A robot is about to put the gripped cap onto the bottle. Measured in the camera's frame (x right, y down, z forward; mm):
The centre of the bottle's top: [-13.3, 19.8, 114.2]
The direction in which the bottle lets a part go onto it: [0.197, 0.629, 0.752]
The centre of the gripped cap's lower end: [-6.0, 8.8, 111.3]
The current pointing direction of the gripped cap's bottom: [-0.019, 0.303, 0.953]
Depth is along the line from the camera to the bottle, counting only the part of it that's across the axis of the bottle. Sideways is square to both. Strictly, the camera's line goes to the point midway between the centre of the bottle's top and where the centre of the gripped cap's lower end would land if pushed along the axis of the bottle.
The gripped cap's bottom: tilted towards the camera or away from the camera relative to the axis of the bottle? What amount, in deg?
25.3 degrees away
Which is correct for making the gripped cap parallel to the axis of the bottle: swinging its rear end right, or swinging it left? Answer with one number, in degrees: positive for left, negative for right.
1.4
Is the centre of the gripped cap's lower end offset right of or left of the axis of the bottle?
right
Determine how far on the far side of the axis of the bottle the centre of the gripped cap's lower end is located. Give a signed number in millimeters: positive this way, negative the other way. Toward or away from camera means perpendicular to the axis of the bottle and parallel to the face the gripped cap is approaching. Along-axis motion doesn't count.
2.2
